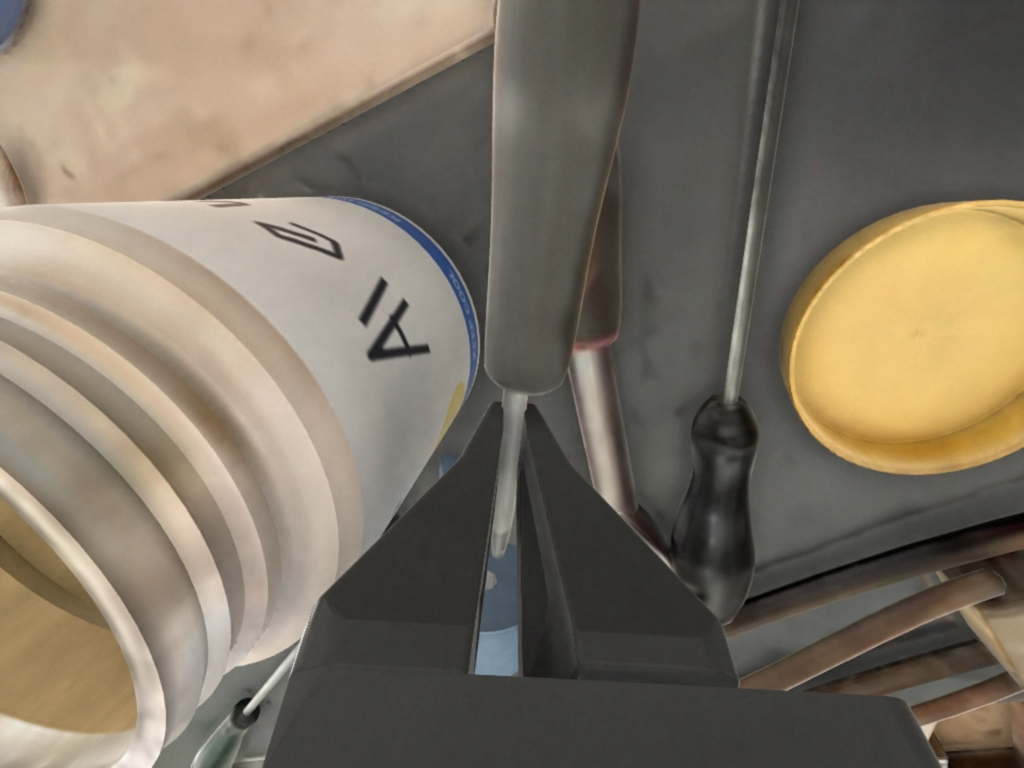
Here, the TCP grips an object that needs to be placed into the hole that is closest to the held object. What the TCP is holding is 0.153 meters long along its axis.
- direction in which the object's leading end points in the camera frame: [-0.09, 0.86, 0.50]
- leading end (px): (497, 554)
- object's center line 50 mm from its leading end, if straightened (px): (513, 414)
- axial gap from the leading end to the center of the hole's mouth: 9 mm

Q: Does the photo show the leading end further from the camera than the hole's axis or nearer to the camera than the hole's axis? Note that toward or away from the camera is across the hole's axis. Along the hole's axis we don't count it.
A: further

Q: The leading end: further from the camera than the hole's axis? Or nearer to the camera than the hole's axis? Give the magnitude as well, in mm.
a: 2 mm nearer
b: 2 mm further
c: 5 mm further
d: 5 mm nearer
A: b
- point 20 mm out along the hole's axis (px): (488, 529)

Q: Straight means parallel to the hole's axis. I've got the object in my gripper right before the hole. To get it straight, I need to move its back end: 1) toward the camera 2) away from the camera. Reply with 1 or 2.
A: 2

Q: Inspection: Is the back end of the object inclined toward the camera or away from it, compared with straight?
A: The back end is inclined 7° toward the camera.
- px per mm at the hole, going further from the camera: 2.4
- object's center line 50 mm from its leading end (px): (513, 425)
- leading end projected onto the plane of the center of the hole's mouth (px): (495, 576)
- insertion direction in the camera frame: [-0.10, 0.91, 0.39]
